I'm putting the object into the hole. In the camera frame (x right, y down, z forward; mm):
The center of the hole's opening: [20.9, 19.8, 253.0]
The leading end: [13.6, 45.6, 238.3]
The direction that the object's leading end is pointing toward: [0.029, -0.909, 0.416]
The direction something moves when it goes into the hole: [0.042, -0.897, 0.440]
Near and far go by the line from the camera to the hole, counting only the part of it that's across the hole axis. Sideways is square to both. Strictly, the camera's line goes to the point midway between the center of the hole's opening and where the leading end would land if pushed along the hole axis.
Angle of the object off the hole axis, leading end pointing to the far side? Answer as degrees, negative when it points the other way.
-2
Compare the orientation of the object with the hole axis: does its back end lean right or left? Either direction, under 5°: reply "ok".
ok
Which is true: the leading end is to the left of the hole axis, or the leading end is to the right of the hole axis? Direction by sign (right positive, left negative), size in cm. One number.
-0.60
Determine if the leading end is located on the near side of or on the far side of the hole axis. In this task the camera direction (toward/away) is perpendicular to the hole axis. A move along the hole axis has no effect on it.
near side
